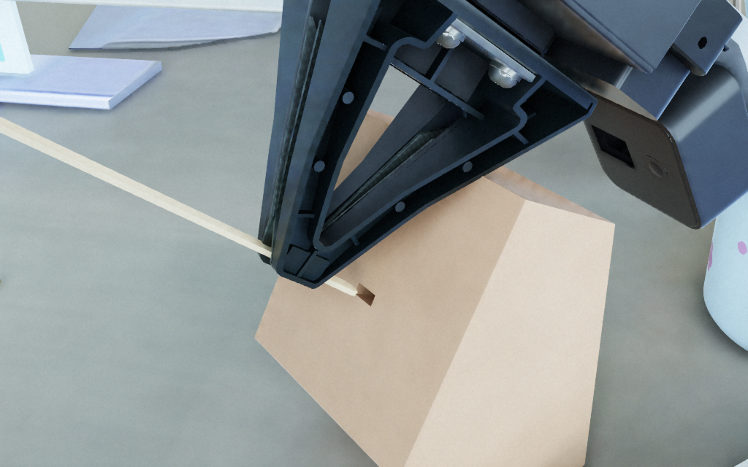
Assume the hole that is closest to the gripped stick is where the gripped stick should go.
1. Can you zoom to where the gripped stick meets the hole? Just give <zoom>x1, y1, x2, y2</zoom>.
<zoom>310, 240, 410, 340</zoom>
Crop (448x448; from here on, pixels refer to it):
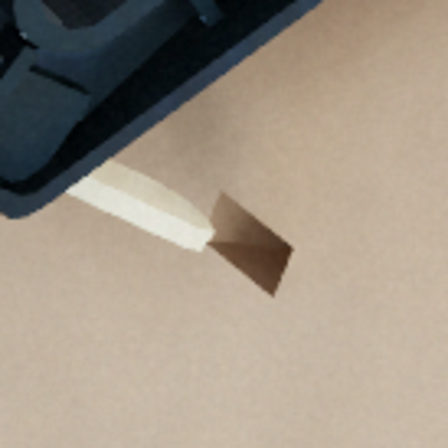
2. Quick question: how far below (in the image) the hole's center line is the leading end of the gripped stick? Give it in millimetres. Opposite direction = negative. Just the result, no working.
-0.5
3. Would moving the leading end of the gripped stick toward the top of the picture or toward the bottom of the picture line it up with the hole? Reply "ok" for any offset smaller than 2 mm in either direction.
ok
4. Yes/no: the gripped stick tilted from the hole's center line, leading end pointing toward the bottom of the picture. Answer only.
yes
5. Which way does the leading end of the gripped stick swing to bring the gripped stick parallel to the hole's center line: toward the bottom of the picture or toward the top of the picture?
up
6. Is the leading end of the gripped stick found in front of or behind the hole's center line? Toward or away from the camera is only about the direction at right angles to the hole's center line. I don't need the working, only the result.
in front
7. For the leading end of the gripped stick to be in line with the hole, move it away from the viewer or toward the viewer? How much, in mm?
2.0 mm away
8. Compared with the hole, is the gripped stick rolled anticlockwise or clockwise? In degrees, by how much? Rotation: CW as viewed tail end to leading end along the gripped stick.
4 deg clockwise
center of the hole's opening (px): (246, 243)
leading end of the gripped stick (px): (201, 228)
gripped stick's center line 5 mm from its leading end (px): (140, 199)
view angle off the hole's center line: 47 deg
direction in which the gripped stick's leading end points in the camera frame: [0.70, 0.38, 0.60]
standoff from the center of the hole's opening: 5.6 mm
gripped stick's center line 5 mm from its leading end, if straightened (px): (138, 221)
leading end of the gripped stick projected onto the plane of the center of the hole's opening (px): (270, 237)
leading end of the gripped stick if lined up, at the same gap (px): (178, 235)
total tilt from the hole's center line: 15 deg
